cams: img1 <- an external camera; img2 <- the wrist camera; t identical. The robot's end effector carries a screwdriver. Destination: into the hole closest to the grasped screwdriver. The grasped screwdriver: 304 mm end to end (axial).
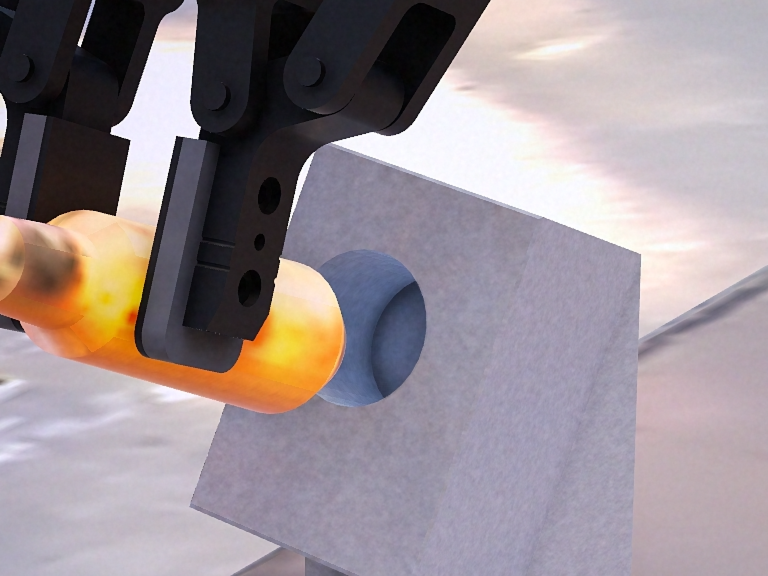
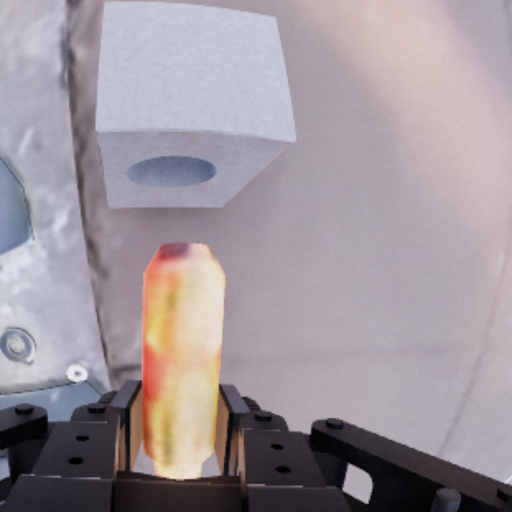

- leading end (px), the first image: (306, 344)
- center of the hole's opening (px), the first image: (357, 327)
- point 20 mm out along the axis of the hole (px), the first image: (308, 314)
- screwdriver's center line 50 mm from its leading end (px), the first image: (150, 306)
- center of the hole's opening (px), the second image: (171, 173)
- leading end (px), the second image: (185, 246)
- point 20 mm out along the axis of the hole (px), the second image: (173, 230)
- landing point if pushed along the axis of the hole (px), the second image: (182, 178)
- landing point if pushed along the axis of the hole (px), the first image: (368, 359)
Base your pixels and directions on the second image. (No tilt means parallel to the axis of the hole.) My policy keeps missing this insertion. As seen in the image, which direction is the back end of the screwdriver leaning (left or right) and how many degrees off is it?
Left, 4 degrees
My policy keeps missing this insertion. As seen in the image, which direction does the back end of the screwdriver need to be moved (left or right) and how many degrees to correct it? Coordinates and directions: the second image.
Right, 4 degrees
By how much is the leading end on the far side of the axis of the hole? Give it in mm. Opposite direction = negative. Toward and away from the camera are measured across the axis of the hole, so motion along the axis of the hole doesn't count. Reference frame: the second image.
5.7
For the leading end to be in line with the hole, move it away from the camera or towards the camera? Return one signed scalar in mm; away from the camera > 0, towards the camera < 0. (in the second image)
-5.7
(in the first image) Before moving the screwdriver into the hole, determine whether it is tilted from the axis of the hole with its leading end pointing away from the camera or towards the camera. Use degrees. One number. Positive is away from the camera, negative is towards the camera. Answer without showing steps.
-4
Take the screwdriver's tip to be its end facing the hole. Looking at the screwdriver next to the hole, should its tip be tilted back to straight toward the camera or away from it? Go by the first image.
Its tip should be tilted back away from the camera.
